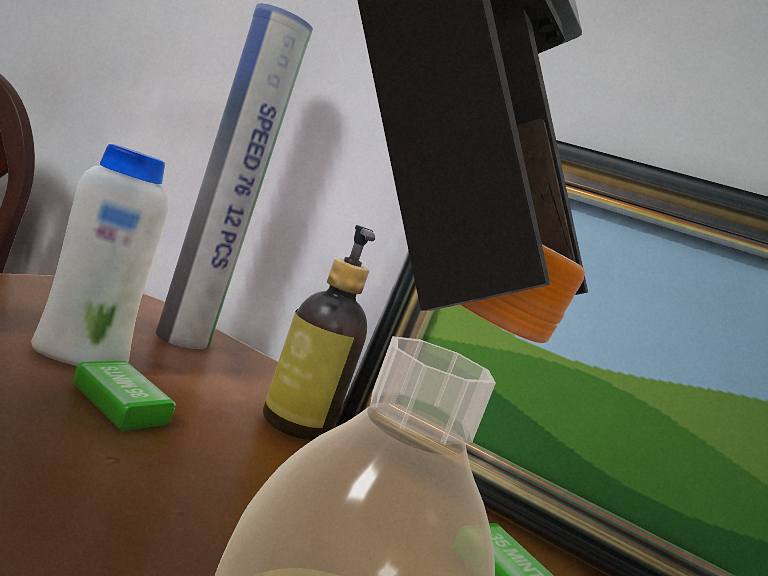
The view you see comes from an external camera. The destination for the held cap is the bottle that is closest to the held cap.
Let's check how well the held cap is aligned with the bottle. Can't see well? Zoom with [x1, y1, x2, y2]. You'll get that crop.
[340, 200, 600, 460]
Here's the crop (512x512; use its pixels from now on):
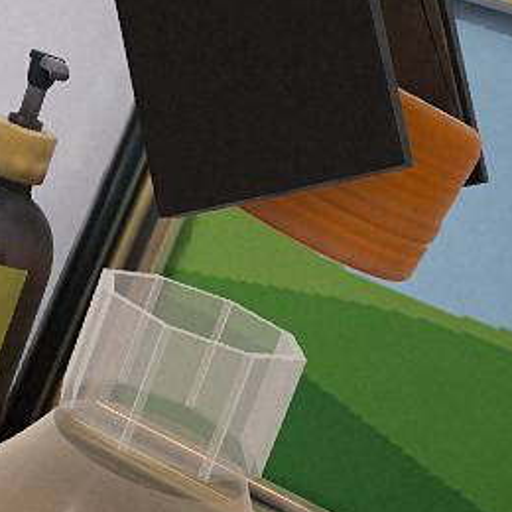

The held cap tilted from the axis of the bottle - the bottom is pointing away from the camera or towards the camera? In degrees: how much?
away, 3 deg

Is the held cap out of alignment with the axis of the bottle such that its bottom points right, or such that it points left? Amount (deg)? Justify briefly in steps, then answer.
Bottom at [287, 211]
10 mm back along its center line: [330, 138]
If it were straight, that would be at [318, 133]
The difference has a component of 13.1 px right
At about 8.62 px/mm, that's 13.1 / 8.62 = 1.5 mm
Its upper end leans asin(1.5 / 10) = 9° that way, so its bottom points left
Final answer: left, 9 deg

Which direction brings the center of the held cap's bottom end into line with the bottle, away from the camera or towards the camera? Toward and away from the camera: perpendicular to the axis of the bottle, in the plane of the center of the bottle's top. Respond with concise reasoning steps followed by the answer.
Bottom at [287, 211], bottle at [201, 312]
Gap along the axis ≈ 14.4 mm
Pushed straight on, it lands at [245, 322]
Its miss has a component of 7.5 px away from the camera
Scale that way ≈ 1.8 px/mm
Offset = 7.5 / 1.8 = 4.2 mm
Final answer: towards
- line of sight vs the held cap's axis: 81 deg
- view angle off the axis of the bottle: 77 deg
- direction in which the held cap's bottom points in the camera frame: [-0.46, 0.86, 0.21]
